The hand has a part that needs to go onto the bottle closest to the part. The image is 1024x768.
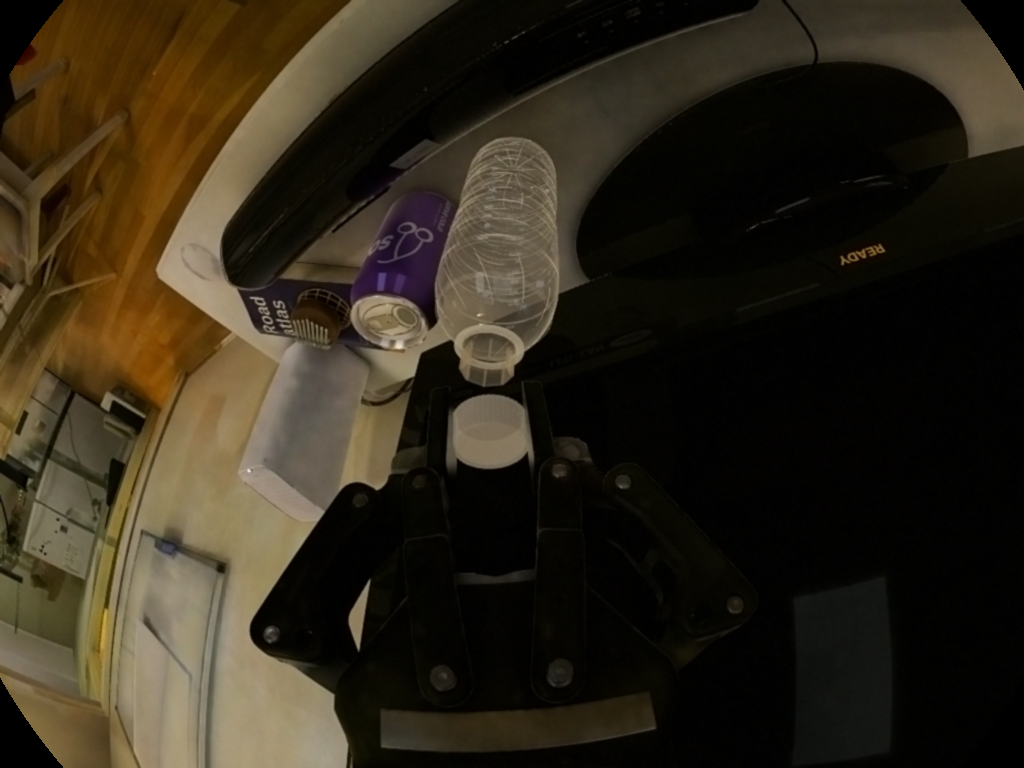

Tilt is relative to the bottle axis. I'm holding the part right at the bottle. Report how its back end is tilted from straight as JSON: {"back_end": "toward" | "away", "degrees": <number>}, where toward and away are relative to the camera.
{"back_end": "toward", "degrees": 14}
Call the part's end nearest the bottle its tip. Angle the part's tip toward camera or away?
toward
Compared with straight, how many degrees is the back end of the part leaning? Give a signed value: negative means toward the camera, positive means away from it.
-14°
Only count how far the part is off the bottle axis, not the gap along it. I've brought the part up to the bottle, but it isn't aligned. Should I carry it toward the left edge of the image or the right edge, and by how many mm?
The left edge, 3.4 mm
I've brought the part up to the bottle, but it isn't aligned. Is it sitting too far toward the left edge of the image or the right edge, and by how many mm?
The right edge, 3.4 mm
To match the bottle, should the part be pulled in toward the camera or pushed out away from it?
Pushed out
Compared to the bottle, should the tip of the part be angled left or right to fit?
Right.
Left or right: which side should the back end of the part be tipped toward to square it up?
Left
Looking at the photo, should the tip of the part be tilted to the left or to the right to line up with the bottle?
To the right.
